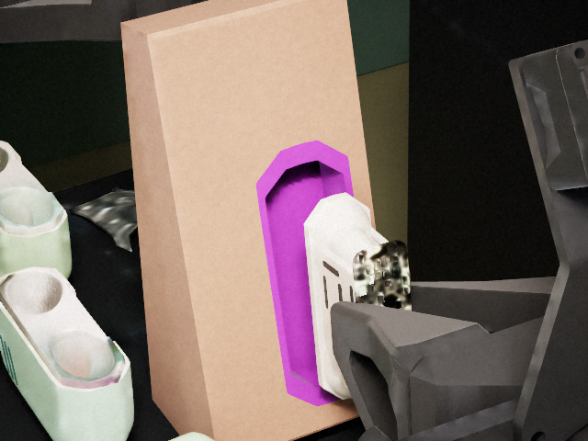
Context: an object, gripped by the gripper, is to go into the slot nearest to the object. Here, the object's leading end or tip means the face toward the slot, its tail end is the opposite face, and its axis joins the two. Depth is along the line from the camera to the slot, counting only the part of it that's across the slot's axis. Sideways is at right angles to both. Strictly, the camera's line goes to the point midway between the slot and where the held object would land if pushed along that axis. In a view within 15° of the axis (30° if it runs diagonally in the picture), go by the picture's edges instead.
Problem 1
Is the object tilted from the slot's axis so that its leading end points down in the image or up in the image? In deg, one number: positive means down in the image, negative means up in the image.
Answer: -4
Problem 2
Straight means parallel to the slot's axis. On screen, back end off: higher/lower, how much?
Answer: Lower, 4°
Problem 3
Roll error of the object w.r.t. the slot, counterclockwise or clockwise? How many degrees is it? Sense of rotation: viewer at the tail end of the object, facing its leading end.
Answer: 1° clockwise
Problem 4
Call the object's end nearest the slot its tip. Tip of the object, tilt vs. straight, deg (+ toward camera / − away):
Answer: 3°
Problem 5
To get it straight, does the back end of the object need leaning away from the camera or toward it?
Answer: Toward the camera
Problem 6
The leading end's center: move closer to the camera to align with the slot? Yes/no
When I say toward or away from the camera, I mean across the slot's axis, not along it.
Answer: Yes
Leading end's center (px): x=341, y=295
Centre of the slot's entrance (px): x=317, y=276
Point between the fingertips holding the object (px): x=367, y=316
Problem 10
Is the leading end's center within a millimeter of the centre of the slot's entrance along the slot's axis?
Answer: No
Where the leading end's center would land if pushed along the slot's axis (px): x=325, y=285
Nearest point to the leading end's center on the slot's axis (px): x=333, y=286
